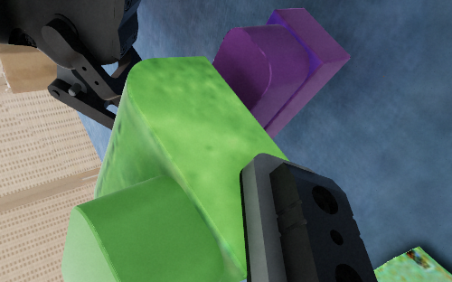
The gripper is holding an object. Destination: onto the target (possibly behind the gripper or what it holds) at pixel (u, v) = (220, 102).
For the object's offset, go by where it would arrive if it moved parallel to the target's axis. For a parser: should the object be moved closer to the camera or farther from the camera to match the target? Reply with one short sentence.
It should be moved farther from the camera.
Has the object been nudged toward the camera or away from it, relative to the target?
Toward it
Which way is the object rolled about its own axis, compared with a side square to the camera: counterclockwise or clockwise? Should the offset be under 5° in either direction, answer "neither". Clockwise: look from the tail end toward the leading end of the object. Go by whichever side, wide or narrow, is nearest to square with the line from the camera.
Counterclockwise
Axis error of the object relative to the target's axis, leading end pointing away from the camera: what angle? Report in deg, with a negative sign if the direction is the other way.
9
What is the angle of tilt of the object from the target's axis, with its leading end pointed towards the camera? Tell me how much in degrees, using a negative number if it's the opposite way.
-9
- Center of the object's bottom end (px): (212, 174)
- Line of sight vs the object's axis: 49°
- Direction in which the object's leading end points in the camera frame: [0.75, -0.27, 0.60]
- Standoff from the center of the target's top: 18.0 mm
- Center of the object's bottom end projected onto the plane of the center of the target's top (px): (245, 161)
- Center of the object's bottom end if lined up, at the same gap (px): (186, 110)
